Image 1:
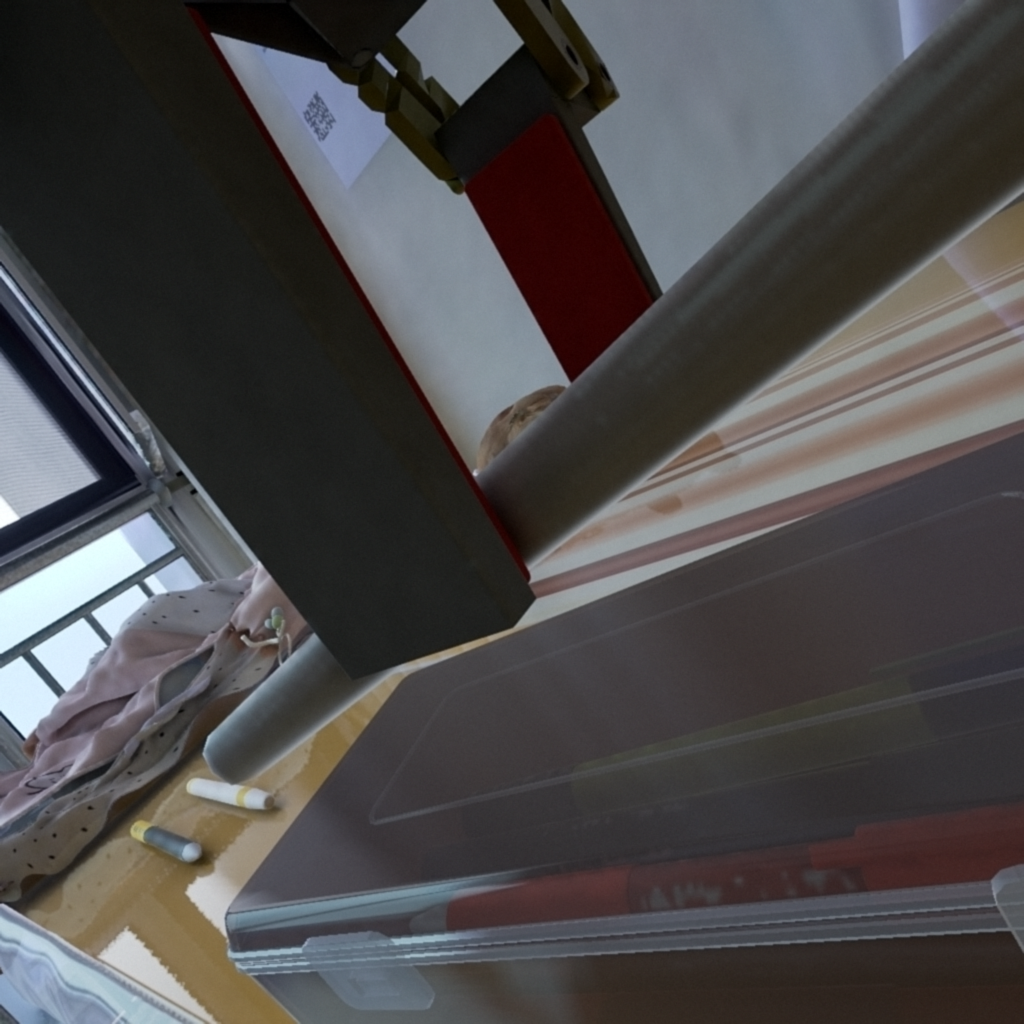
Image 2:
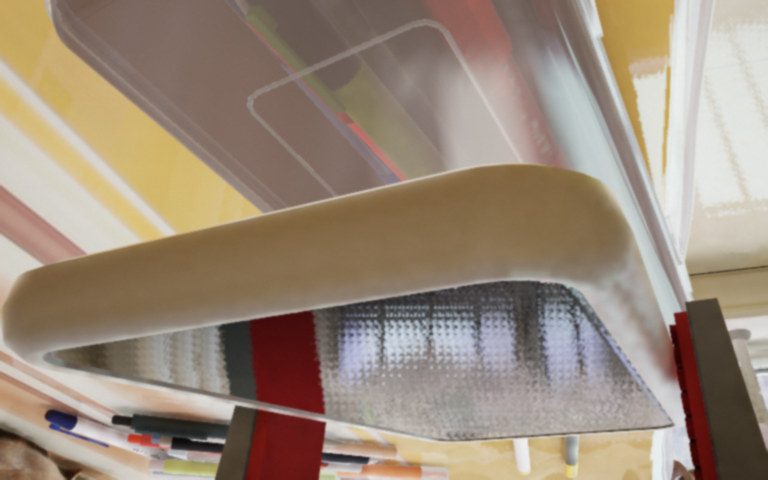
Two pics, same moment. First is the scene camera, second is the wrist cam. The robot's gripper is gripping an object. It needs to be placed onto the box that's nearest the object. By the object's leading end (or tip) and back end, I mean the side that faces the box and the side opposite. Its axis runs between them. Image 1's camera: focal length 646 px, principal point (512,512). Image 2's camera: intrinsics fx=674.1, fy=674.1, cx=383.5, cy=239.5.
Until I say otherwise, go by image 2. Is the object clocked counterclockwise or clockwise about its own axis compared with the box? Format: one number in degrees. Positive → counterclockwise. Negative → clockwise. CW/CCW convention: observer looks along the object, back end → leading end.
-3.5
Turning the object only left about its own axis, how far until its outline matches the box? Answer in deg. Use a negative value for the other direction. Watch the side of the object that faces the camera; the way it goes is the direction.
3.5
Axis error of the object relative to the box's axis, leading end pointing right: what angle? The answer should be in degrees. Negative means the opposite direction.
-0.4
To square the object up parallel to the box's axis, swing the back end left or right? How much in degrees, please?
Left, 0.4 degrees
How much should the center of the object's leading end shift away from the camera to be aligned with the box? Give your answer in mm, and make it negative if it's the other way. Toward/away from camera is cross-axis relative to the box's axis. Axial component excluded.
11.1
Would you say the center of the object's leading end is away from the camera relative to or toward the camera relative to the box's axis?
Toward
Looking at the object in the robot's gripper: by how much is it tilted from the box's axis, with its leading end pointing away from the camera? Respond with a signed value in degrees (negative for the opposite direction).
-12.4
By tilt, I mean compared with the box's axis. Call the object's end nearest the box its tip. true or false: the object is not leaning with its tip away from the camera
true
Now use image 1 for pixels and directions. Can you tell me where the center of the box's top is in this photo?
(648,671)
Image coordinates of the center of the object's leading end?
(592,485)
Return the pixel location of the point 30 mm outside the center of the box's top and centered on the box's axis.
(554,530)
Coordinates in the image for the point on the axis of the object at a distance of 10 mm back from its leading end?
(548,435)
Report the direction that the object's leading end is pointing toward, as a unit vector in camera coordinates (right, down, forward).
[0.66, 0.75, 0.02]
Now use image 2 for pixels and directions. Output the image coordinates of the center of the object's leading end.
(467,351)
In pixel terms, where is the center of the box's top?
(467,236)
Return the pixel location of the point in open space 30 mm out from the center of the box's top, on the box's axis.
(475,353)
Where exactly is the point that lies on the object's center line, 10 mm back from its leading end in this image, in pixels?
(470,403)
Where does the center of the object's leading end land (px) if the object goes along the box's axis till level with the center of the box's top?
(458,209)
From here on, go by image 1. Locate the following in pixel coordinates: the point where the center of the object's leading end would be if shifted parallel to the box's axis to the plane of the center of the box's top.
(705,662)
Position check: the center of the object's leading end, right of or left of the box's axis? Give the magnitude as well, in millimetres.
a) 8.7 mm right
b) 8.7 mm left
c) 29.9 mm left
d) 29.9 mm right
a
